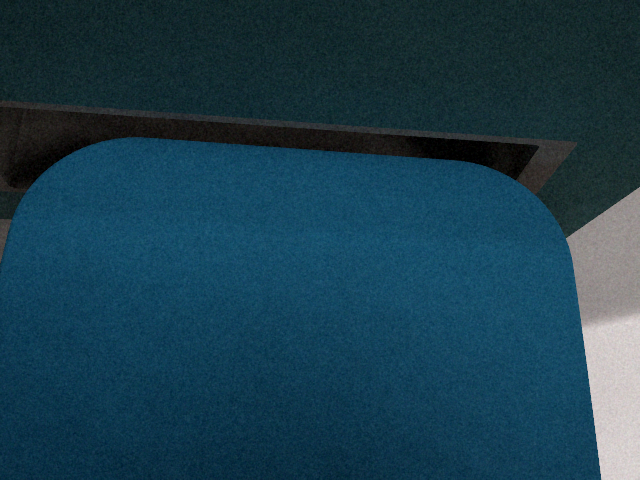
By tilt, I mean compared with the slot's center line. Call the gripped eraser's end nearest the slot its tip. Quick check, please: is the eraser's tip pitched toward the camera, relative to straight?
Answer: No
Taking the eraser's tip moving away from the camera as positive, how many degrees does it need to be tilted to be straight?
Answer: -9°
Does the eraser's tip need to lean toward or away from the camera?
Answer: It needs to lean toward the camera.
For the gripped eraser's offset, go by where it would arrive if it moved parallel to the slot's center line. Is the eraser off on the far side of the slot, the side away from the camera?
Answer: Yes
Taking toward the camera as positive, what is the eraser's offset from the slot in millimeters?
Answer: -2 mm
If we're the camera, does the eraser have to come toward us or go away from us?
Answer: toward us
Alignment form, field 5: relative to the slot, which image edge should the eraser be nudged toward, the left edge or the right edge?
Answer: Left edge
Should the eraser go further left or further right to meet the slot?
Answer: left
